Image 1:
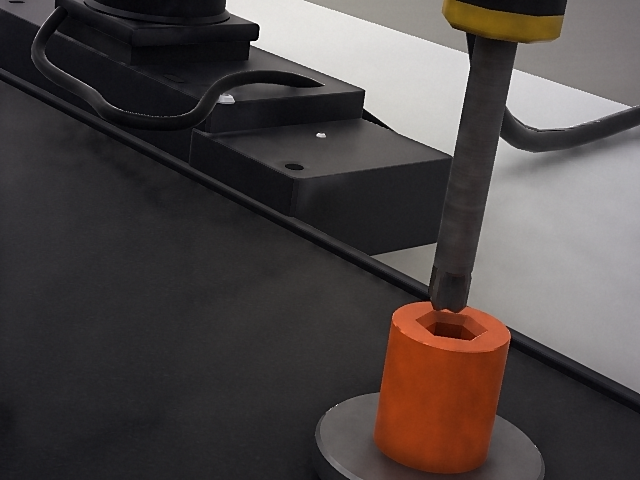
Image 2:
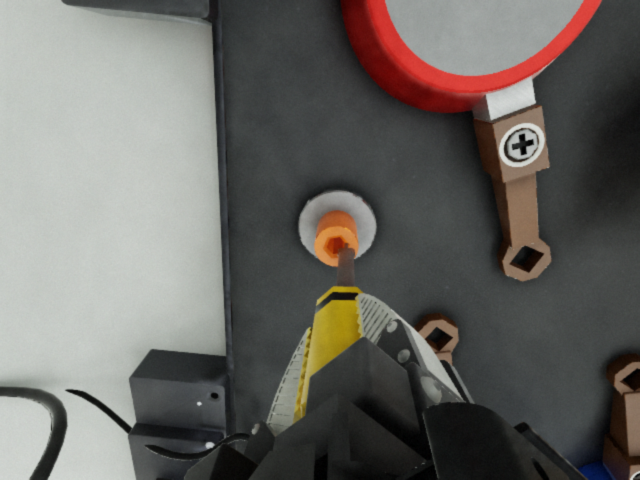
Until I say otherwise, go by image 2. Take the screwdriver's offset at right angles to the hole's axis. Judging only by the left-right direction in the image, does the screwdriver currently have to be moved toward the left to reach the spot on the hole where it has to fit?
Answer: Yes
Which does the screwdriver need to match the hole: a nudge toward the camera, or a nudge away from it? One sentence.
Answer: It needs a nudge away from the camera.
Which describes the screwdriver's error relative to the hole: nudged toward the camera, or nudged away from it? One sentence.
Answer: It's nudged toward the camera.
